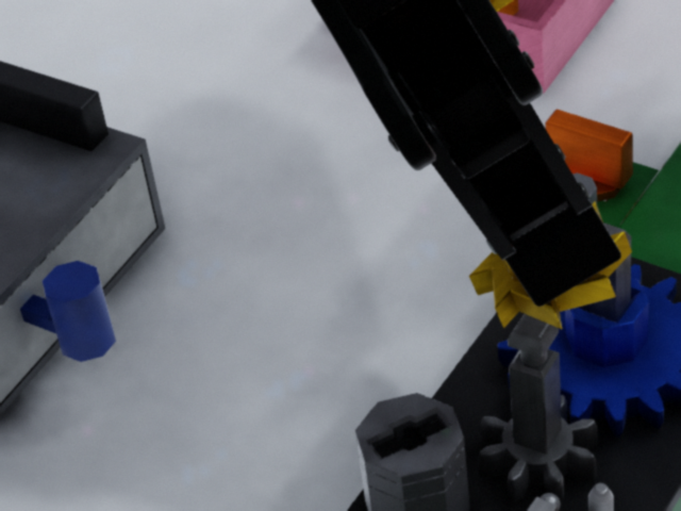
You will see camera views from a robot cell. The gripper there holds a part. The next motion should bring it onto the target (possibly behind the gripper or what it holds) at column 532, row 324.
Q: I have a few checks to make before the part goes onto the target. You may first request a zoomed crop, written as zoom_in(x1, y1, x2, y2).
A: zoom_in(400, 110, 680, 390)
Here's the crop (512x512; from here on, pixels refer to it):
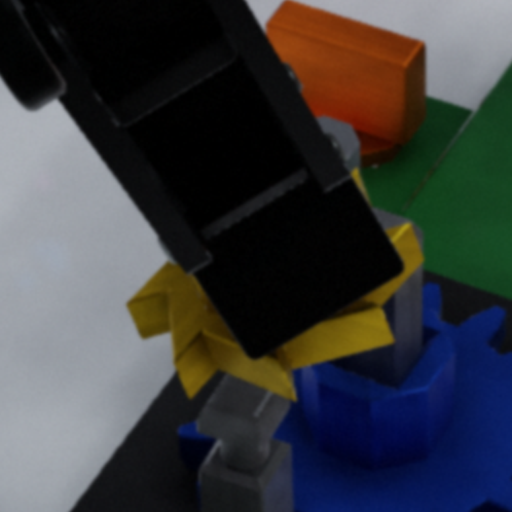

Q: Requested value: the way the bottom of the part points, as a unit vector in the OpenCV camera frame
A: [0.36, 0.70, 0.62]

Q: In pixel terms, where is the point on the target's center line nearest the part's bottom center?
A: x=238, y=299

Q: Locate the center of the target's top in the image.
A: x=242, y=392

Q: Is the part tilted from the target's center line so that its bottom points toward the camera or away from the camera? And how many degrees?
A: Toward, 2°

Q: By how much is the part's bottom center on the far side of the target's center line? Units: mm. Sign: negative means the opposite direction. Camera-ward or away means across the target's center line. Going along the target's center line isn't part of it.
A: -0.6

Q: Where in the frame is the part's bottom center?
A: x=282, y=301

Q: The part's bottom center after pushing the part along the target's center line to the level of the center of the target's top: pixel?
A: x=285, y=394
